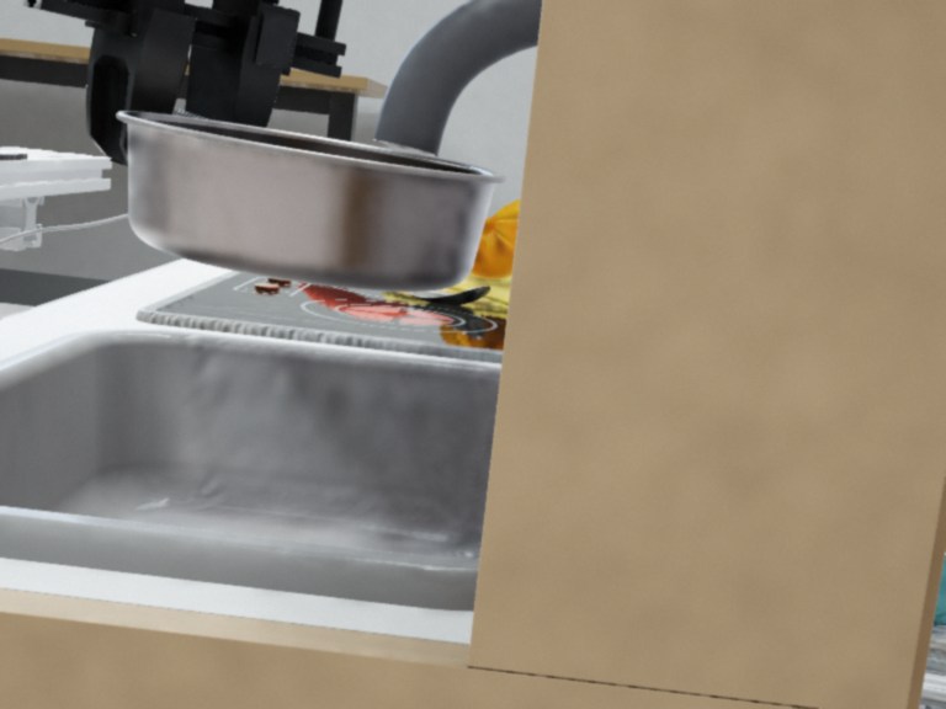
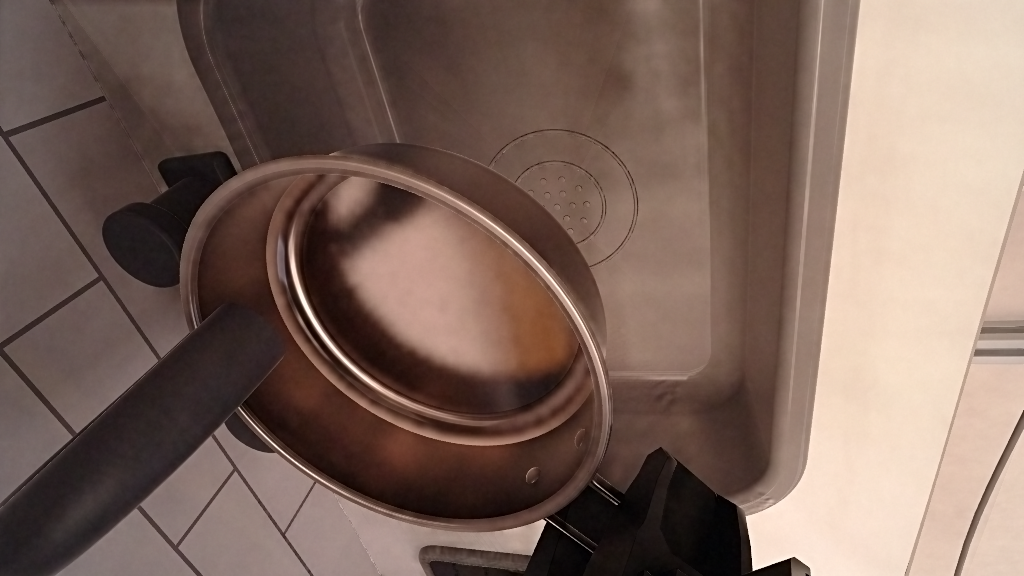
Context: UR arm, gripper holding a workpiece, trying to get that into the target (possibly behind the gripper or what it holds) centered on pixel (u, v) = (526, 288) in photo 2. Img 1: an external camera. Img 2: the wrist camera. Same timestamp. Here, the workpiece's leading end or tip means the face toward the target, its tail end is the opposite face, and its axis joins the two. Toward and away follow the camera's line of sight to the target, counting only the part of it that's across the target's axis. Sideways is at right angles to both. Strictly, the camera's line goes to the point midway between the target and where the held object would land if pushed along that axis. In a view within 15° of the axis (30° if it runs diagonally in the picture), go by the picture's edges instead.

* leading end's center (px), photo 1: (300, 260)
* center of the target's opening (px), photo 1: (272, 411)
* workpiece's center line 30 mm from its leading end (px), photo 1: (317, 142)
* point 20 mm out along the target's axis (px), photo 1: (278, 340)
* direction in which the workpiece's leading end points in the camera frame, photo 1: [-0.16, 0.97, 0.18]
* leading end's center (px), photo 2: (436, 304)
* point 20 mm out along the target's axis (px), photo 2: (513, 325)
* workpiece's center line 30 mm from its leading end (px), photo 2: (380, 386)
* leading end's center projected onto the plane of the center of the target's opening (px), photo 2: (484, 219)
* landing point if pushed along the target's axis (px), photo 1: (285, 435)

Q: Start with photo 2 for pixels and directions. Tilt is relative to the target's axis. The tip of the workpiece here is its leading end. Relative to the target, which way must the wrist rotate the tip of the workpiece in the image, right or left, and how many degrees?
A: Left, 3 degrees

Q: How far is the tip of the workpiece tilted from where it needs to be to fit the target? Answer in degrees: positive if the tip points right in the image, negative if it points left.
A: +3°

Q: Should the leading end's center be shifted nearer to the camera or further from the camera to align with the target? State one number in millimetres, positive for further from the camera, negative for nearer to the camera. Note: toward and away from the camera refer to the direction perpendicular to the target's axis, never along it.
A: 17.9

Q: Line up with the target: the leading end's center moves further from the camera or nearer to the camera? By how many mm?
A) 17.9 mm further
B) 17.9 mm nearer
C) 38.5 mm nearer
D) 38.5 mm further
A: A

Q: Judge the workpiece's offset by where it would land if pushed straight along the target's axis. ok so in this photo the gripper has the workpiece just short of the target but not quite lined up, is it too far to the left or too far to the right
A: too far to the left
